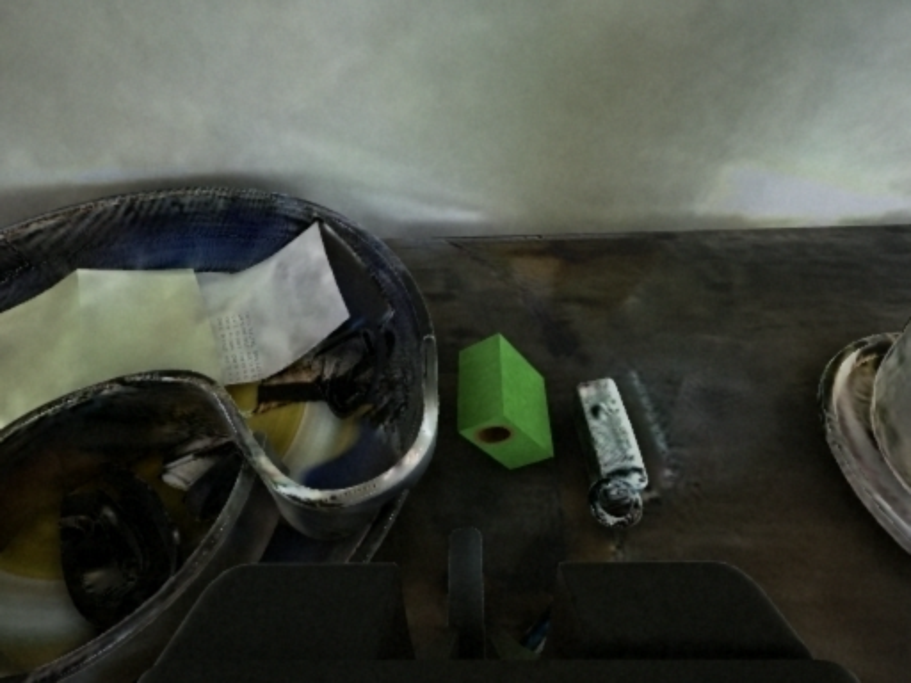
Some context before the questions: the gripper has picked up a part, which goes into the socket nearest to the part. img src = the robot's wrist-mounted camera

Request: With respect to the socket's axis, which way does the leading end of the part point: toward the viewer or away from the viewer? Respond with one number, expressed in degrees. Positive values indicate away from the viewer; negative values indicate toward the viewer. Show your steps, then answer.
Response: If it were straight, the part would be seen about 71° from end-on
It's seen about 73° from end-on
Its rear end leans 73 - 71 = 2° away from the viewer, so its leading end points toward the viewer
=> -2

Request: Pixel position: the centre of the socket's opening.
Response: (494,434)

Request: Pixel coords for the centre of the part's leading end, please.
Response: (465,530)

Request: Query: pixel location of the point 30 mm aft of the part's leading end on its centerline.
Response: (465,628)

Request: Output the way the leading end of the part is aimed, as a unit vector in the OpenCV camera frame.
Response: [0.01, -0.76, 0.64]

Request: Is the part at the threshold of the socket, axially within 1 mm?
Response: No

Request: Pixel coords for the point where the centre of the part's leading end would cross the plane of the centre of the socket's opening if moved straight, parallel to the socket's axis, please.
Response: (466,436)

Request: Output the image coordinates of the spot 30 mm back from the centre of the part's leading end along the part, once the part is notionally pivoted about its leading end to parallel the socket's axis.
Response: (464,628)

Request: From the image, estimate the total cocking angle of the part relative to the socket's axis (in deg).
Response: 2°
